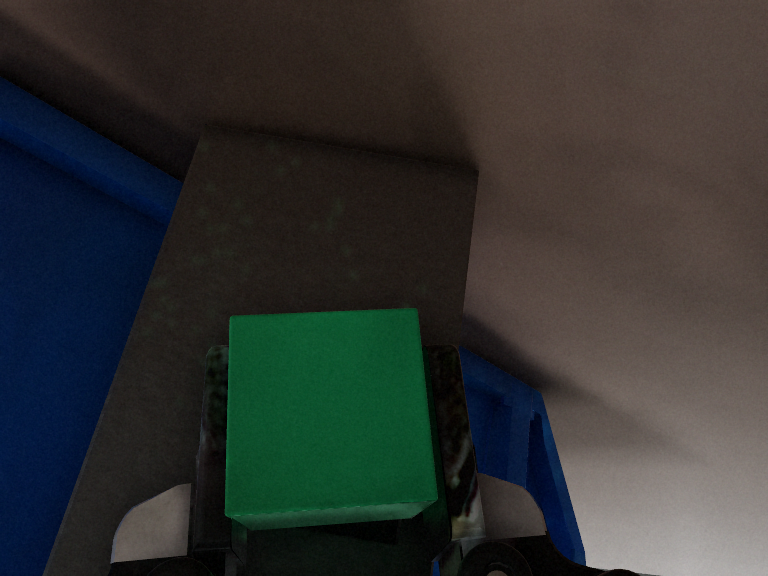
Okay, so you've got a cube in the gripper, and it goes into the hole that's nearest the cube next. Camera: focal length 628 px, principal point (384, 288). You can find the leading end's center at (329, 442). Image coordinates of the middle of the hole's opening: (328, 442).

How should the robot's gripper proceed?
Twist the cube 14° clockwise, as seen from its rear end. Then push it straight in.
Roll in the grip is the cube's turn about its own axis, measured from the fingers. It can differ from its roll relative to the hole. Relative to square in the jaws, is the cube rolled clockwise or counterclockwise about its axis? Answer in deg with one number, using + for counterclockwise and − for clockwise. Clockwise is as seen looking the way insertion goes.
1
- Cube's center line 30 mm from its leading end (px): (328, 410)
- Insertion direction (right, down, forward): [-0.06, 0.42, 0.90]
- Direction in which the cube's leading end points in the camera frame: [-0.08, 0.42, 0.91]
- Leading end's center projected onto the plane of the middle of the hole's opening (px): (329, 442)
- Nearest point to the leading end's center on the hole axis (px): (328, 441)
